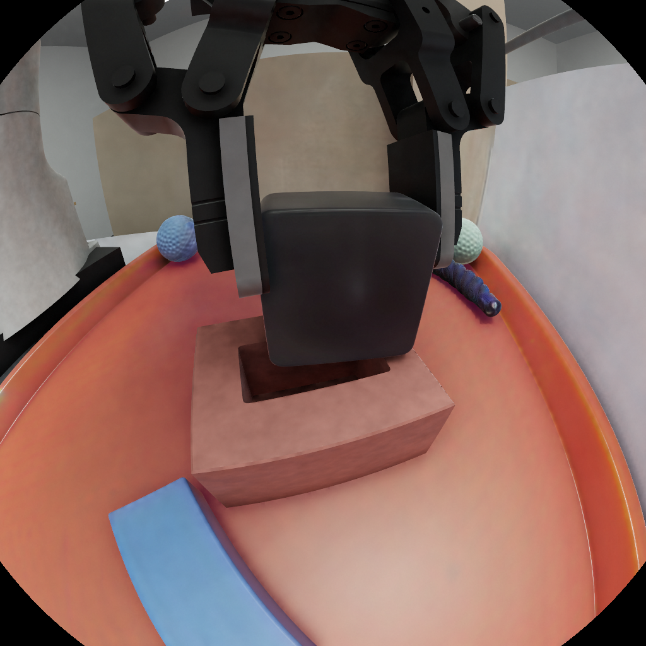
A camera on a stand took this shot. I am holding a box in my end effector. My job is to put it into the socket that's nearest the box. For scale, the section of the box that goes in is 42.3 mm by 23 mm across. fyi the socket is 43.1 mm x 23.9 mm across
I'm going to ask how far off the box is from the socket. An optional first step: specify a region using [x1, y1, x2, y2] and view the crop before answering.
[170, 140, 460, 430]
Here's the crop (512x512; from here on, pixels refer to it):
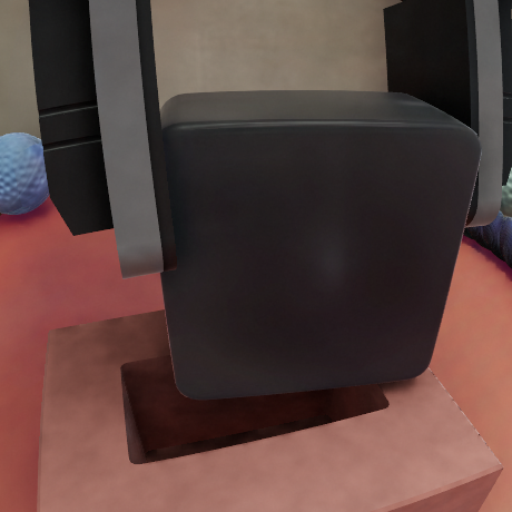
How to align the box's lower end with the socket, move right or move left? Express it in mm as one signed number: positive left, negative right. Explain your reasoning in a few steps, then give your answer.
Lower end at x=296, y=349, socket at x=248, y=386
Gap along the axis ≈ 2.5 mm
Pushed straight in, it lands at x=296, y=359
Its miss has a component of 47.4 px right
Scale that way ≈ 5.69 px/mm
Offset = 47.4 / 5.69 = 8.3 mm
So: 8.3
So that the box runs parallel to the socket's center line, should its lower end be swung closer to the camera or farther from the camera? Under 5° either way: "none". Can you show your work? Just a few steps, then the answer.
If it were straight, the box would be seen about 50° from end-on
It's seen about 49° from end-on
Its upper end leans 50 - 49 = 1° closer to the camera, so its lower end points farther from the camera
So: none
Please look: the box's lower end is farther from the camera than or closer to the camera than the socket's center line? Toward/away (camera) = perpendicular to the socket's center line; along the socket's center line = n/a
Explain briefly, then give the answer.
Lower end at x=296, y=349, socket at x=248, y=386
Gap along the axis ≈ 2.5 mm
Pushed straight in, it lands at x=296, y=359
Its miss has a component of 27.4 px farther from the camera
Scale that way ≈ 3.88 px/mm
Offset = 27.4 / 3.88 = 7.1 mm
So: farther
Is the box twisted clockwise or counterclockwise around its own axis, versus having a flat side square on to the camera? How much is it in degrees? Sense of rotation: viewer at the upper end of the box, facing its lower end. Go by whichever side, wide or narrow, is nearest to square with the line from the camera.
counterclockwise, 13°
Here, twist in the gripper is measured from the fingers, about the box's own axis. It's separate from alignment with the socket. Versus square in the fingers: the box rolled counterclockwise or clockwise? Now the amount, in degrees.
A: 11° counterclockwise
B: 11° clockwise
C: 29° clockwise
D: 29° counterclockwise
B
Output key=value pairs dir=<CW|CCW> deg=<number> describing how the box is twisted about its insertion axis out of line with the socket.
dir=CW deg=8
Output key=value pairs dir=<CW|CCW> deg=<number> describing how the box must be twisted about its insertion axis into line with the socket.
dir=CCW deg=8
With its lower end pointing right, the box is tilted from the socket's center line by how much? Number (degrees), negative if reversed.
-1
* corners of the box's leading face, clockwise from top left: x=182, y=319, x=382, y=304, x=423, y=381, x=184, y=405
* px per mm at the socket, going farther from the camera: 4.1
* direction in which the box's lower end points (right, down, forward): [-0.02, 0.79, 0.61]
